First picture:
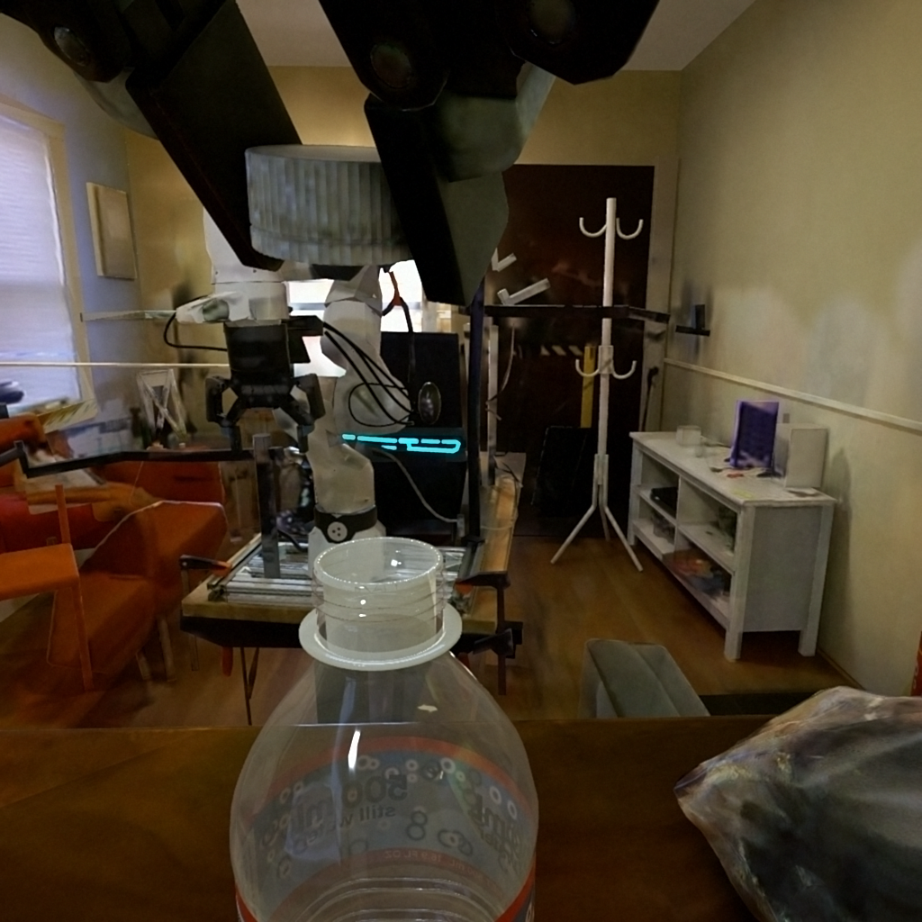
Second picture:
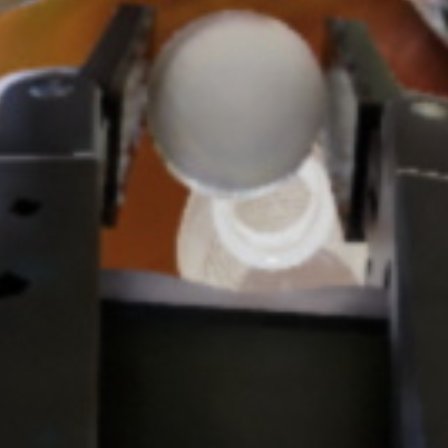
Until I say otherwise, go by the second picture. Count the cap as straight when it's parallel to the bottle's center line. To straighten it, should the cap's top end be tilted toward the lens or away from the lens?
Away from the lens, 14.6 degrees.
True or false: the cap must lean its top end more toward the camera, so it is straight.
False
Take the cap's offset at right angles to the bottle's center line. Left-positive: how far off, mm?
3.2 mm
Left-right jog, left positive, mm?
-3.2 mm
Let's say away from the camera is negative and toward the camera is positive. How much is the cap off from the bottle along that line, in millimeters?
+4.6 mm
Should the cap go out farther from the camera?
Yes
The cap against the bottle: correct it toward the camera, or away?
away
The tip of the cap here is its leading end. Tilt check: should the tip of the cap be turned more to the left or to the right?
right
